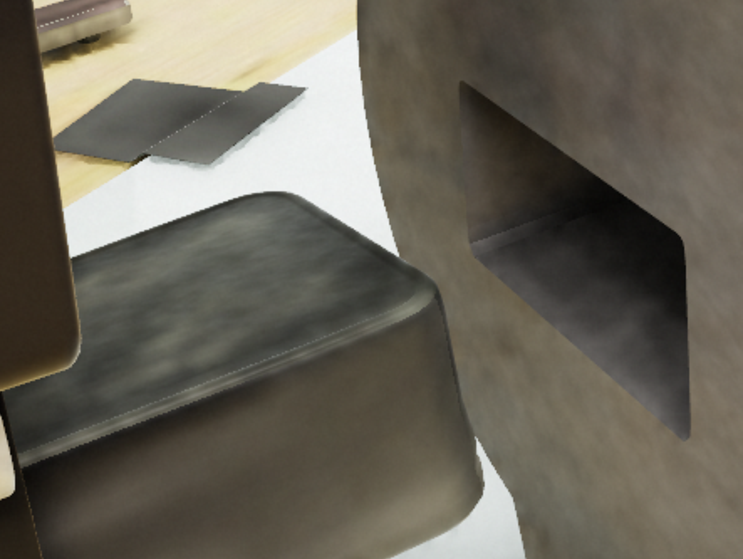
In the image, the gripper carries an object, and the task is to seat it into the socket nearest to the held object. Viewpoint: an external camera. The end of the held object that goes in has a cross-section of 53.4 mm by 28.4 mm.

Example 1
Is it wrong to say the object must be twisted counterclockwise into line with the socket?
Yes
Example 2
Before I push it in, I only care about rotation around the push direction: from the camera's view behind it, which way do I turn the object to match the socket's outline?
Clockwise
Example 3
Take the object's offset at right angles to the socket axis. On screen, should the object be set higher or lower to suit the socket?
higher
